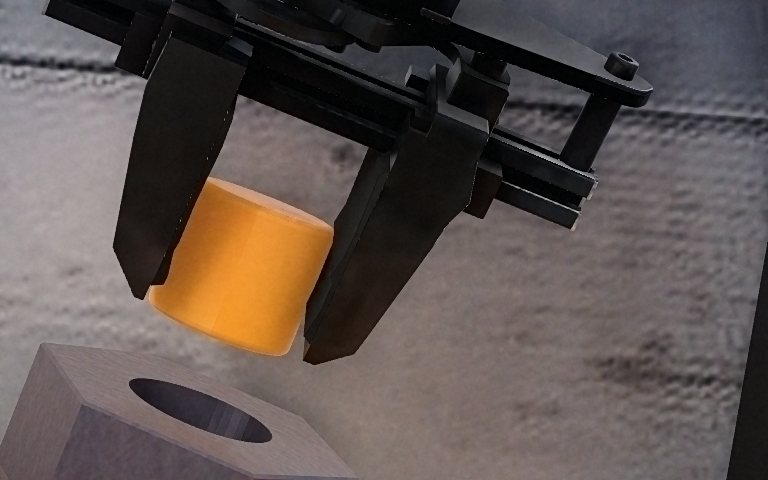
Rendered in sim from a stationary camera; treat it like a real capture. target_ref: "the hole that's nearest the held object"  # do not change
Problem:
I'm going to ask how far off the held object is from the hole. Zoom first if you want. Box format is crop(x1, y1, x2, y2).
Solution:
crop(10, 80, 400, 470)
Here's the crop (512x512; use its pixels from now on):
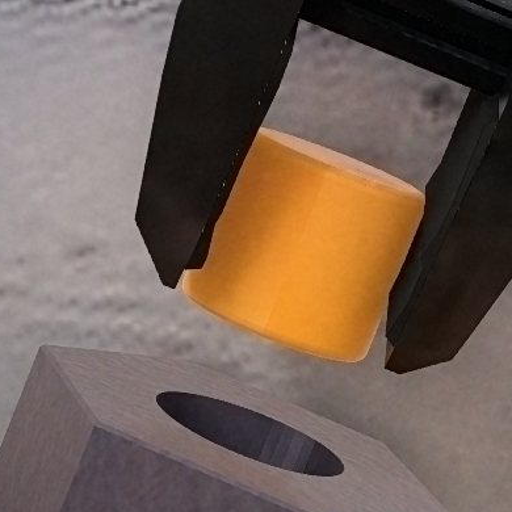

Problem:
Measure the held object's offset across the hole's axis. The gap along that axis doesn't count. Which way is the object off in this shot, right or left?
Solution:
It's off to the left.

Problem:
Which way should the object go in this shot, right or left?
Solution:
It should go right.

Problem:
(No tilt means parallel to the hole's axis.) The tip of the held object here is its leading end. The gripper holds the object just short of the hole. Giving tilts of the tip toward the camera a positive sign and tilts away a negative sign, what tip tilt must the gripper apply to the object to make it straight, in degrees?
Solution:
-3°

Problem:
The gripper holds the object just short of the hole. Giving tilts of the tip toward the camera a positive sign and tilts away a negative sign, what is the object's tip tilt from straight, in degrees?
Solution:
+3°

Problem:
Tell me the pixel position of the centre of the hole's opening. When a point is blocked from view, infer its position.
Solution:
(250,432)

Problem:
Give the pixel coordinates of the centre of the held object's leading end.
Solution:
(271,326)

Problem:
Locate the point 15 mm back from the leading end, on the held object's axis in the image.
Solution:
(311,226)

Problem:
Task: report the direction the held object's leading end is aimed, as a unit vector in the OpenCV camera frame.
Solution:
[-0.37, 0.92, 0.08]

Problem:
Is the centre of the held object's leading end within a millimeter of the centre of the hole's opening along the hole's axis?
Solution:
no

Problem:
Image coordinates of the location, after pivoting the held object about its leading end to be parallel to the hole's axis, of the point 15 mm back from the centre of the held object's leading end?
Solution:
(311,227)

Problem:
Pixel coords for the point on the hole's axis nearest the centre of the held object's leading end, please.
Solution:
(290,334)

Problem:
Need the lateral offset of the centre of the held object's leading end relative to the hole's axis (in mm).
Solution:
3
